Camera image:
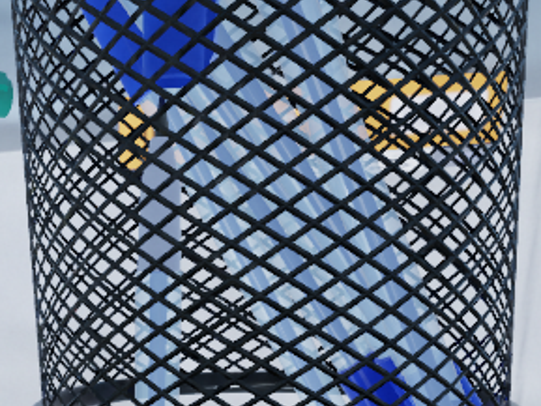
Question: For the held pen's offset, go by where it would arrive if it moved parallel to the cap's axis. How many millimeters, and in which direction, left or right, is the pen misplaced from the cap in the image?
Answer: 1.9 mm, left
